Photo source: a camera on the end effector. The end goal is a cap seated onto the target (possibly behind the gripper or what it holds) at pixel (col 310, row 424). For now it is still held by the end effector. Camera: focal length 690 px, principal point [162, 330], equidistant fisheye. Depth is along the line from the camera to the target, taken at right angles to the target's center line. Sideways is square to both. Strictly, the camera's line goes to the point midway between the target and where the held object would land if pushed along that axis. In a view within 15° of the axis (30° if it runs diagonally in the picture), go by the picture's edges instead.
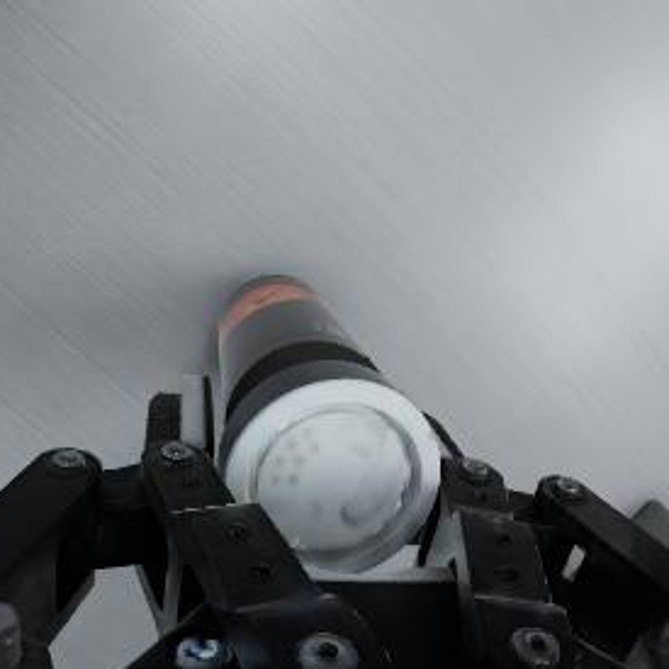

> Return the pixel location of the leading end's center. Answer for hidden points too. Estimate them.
[320, 459]
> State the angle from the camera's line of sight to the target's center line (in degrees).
25
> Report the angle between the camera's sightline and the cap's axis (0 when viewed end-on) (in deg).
28
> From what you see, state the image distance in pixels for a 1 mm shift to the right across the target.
4.3
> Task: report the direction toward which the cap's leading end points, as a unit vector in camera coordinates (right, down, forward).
[0.01, -0.24, 0.97]
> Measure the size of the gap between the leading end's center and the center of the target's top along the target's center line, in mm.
27.2
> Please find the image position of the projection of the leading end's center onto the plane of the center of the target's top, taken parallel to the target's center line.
[303, 407]
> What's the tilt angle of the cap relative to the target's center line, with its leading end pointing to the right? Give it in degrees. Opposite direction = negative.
-3
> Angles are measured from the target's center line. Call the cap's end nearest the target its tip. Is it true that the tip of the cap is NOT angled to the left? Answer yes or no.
no
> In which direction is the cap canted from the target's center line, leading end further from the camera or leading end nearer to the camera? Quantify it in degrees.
0°
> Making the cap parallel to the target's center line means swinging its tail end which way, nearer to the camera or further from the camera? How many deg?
0°
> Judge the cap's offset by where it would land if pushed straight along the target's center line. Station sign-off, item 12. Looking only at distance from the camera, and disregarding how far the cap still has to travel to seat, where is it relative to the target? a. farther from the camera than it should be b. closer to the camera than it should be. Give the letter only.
b
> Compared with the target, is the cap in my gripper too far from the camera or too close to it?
It's too close to the camera.
